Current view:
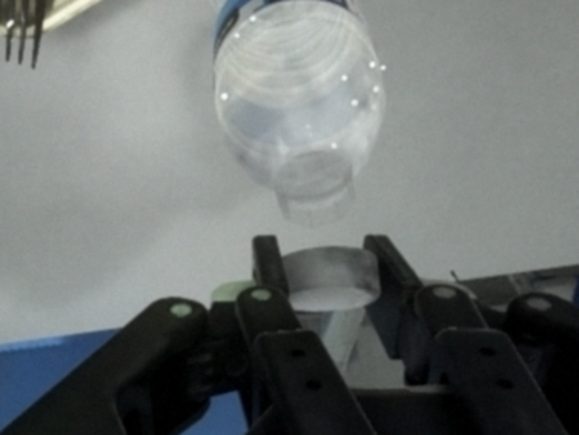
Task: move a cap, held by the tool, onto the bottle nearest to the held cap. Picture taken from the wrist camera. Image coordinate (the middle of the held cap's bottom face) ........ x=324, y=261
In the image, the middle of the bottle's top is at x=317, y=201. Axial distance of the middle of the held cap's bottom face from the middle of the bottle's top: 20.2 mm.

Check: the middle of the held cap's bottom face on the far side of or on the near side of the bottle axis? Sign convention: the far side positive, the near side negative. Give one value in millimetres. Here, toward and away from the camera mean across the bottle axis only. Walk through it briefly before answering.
Leading end at x=324, y=261, bottle at x=317, y=201
Gap along the axis ≈ 20.2 mm
Pushed straight on, it lands at x=315, y=211
Its miss has a component of 10.2 px to the far side
Scale that way ≈ 2.28 px/mm
Offset = 10.2 / 2.28 = 4.5 mm
Answer: 4.5

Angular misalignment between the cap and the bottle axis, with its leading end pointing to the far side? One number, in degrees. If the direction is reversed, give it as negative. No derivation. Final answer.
-23

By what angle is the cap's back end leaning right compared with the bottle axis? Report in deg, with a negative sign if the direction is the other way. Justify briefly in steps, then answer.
Leading end at x=324, y=261
10 mm back along its center line: x=326, y=294
If it were straight, that would be at x=329, y=288
The difference has a component of 3.4 px left
At about 3.61 px/mm, that's 3.4 / 3.61 = 0.9 mm
Its back end leans asin(0.9 / 10) = 5° that way, so its leading end points right
Answer: -5
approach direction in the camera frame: [-0.02, -0.77, 0.64]
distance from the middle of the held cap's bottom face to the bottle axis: 4.6 mm
